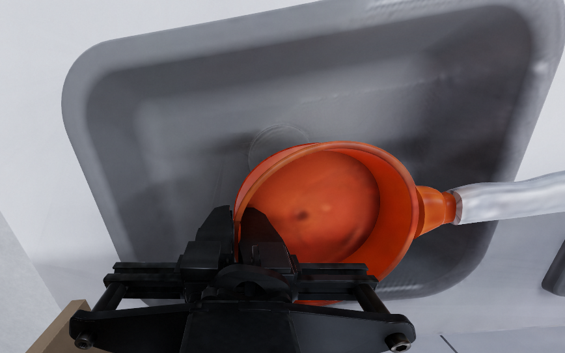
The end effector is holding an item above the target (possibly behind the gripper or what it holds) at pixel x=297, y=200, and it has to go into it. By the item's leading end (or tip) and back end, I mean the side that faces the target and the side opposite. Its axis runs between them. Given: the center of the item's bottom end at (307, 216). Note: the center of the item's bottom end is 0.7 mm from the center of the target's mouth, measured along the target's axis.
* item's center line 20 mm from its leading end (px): (318, 233)
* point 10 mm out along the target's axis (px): (302, 206)
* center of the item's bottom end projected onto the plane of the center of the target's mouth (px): (306, 216)

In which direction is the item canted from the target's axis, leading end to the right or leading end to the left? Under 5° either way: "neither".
neither

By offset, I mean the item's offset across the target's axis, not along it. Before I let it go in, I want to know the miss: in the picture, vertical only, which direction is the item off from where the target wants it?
Down

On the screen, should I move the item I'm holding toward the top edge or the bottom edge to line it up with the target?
top
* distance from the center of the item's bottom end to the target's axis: 12.3 mm
